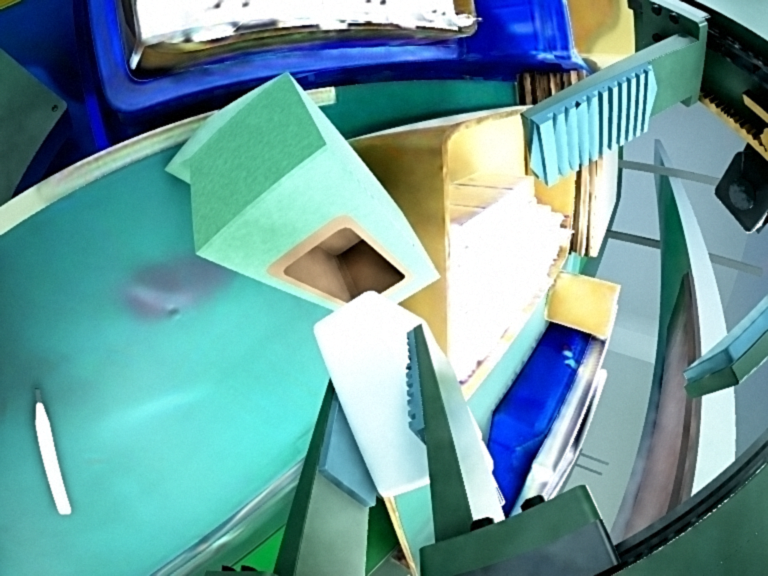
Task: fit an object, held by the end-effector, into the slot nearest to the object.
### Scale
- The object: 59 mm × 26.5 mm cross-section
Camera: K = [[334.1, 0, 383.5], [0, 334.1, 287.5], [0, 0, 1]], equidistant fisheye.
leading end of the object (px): (375, 320)
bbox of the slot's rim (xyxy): [279, 224, 407, 307]
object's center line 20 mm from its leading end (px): (395, 364)
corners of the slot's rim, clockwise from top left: (279, 272), (346, 224), (407, 277), (357, 307)
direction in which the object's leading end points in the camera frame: [-0.39, -0.82, 0.42]
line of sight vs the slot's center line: 61 degrees
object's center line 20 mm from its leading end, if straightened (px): (395, 364)
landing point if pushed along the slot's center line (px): (355, 277)
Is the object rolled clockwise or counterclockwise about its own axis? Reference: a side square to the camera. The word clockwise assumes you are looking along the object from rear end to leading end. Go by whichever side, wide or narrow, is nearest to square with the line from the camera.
counterclockwise
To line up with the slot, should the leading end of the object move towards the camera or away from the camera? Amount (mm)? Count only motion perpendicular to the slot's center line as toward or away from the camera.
2.9 mm towards
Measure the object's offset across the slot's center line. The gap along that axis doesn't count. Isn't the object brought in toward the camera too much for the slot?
No
